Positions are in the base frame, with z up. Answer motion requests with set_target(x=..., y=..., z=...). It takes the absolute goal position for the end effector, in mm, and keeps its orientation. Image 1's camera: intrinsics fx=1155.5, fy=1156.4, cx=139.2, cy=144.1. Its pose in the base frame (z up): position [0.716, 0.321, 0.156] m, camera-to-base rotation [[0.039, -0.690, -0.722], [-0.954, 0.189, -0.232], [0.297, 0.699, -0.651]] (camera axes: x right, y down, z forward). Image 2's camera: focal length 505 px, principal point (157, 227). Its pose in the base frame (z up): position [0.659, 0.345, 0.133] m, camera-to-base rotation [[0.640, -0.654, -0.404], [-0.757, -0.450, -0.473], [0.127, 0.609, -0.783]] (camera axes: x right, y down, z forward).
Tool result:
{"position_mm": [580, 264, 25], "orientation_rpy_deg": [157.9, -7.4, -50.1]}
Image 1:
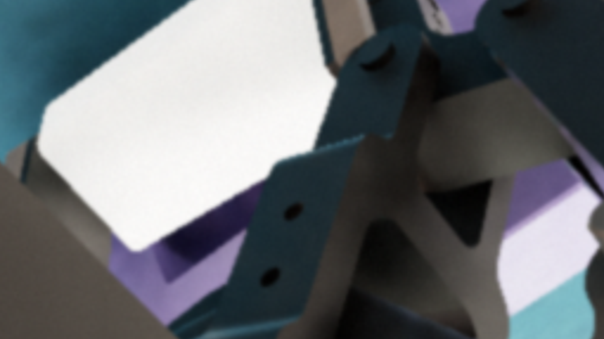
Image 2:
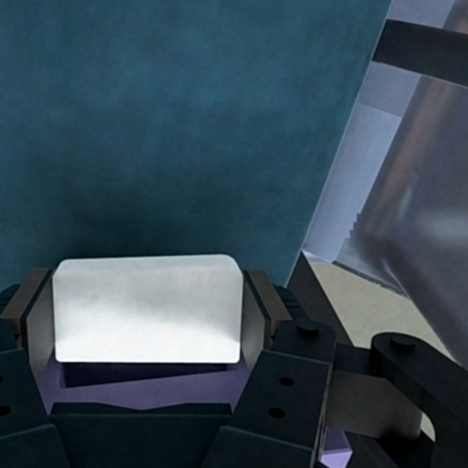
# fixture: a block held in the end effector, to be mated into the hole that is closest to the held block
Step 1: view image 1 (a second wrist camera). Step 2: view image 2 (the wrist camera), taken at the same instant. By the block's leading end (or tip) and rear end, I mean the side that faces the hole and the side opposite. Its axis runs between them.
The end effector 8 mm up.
set_target(x=580, y=264, z=33)
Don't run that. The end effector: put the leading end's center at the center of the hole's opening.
set_target(x=576, y=260, z=24)
